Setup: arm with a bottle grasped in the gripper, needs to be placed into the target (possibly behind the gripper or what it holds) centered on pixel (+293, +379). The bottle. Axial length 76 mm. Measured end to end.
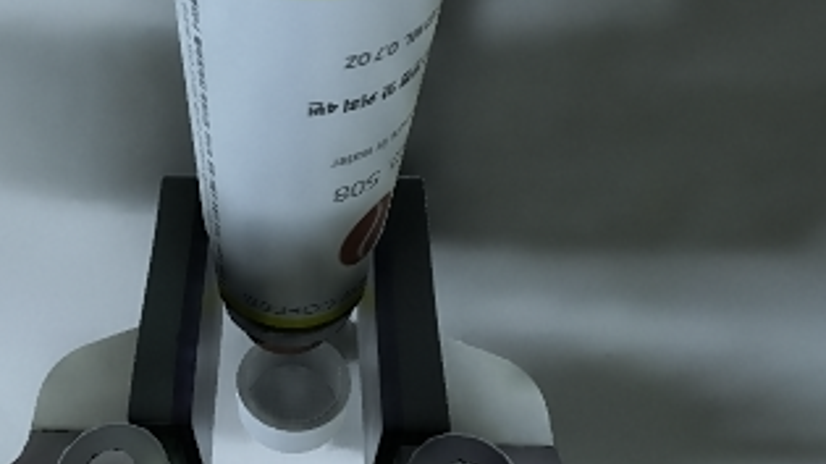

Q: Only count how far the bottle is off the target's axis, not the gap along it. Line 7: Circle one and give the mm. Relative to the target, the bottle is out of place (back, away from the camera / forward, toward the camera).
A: Back, away from the camera, 2.3 mm
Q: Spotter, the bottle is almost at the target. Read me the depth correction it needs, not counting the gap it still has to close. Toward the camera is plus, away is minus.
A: +2.3 mm
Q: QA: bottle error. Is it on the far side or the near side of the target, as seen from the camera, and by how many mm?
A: Far side, 2.3 mm
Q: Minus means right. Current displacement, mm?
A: 1.8 mm
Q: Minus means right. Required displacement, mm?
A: -1.8 mm
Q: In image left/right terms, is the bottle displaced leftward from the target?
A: Yes
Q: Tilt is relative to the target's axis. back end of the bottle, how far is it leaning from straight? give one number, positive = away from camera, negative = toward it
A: -7°
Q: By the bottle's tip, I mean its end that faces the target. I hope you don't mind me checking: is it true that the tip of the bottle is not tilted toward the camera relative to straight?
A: Yes
